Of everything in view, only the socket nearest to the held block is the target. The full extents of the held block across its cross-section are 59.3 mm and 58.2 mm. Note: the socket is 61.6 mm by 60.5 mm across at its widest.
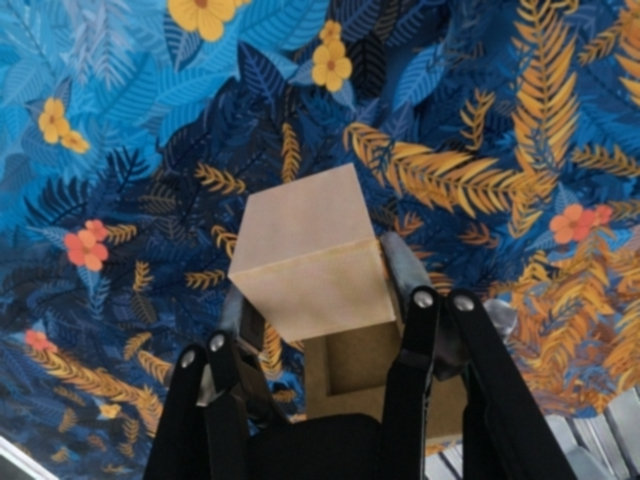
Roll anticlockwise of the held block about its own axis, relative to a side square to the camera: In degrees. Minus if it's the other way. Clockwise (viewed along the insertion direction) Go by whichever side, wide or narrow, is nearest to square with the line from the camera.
-15
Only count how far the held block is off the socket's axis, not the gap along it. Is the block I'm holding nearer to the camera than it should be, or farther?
It's farther than it should be.
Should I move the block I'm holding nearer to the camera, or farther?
I should move it nearer.
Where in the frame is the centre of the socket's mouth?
(361, 345)
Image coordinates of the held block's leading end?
(333, 287)
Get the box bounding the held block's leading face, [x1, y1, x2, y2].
[286, 241, 395, 343]
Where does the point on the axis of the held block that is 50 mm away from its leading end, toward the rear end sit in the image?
(305, 227)
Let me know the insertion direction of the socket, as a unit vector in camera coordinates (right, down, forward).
[0.30, 0.69, 0.66]
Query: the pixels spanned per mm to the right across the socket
1.3
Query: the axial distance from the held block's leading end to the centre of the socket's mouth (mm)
69.6 mm
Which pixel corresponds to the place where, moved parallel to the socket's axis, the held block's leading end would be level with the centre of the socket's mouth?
(357, 338)
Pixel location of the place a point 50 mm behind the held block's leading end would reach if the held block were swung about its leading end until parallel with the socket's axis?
(306, 227)
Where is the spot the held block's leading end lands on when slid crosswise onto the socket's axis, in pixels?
(338, 294)
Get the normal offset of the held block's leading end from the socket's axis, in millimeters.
5.9 mm
